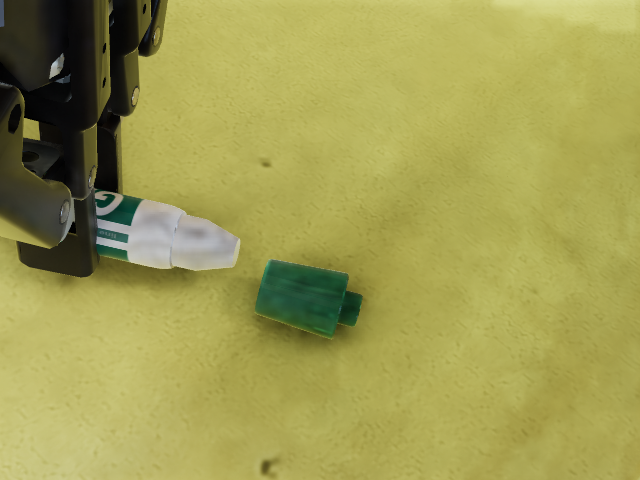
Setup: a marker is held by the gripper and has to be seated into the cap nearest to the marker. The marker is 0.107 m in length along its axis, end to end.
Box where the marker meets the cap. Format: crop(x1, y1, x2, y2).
crop(50, 110, 320, 380)
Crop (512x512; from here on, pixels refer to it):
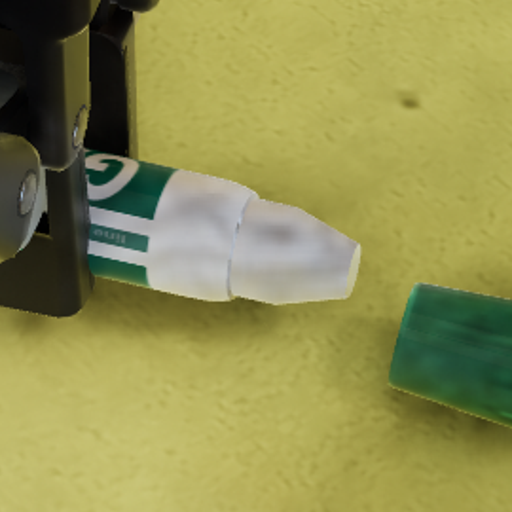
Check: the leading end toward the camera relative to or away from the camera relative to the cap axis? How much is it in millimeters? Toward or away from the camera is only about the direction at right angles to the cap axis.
Unclear from this view: probably between 12.0 mm toward and 4.0 mm away. A closer look or another angle would help.
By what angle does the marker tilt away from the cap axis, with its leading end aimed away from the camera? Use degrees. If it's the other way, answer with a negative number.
-3.0
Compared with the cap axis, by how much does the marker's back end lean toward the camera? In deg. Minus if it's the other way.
-3.0
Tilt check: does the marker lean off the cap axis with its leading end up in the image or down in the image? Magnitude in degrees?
up, 1.9°
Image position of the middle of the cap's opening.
(402, 333)
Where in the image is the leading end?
(353, 271)
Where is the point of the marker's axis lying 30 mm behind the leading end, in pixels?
(153, 226)
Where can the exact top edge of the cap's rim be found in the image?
(414, 285)
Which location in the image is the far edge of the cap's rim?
(405, 333)
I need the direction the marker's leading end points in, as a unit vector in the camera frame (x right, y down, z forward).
[0.97, 0.22, -0.08]
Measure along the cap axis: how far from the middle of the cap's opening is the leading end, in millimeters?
8.5 mm
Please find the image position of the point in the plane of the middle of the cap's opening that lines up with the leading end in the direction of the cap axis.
(410, 285)
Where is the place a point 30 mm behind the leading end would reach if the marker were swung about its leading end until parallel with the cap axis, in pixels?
(152, 218)
